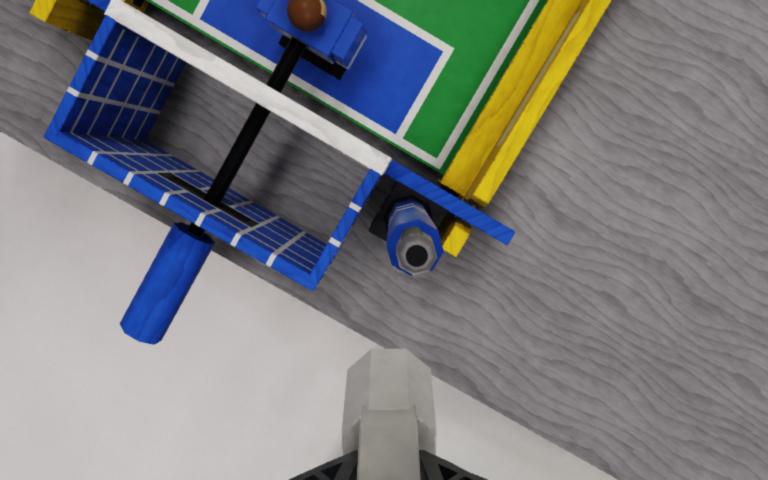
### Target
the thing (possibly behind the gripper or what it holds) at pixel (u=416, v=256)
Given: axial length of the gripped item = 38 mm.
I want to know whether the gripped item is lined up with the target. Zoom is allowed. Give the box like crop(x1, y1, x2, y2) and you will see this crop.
crop(230, 110, 600, 480)
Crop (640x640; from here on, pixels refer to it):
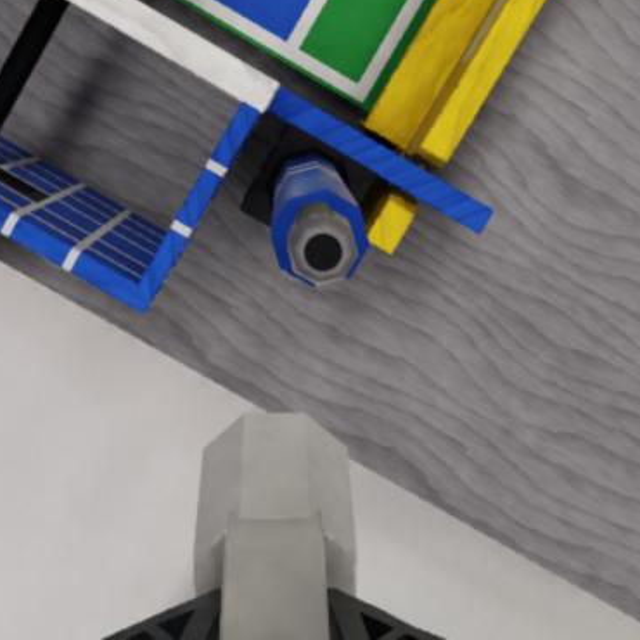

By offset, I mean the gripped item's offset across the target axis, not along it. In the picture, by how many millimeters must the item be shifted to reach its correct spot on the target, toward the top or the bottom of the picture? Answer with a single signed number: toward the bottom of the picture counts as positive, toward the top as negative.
-23.5 mm

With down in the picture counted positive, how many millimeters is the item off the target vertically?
23.5 mm

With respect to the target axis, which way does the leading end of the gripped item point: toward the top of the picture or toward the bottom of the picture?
up

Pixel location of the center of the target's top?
x=323, y=252

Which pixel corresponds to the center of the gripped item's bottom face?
x=275, y=470

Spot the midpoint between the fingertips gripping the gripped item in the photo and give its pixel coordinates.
x=276, y=609

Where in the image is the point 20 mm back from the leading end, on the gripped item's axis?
x=275, y=599

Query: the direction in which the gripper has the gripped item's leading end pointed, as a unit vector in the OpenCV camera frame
[0.01, -0.43, 0.90]

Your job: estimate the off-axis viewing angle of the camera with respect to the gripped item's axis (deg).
37°

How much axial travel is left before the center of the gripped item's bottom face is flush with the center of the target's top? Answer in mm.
Hard to tell when looking along the axis: roughly 6 to 21 mm. A look from the side would help.

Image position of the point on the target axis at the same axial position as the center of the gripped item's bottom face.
x=325, y=263

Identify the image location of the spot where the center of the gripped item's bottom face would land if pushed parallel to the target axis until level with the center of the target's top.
x=276, y=446
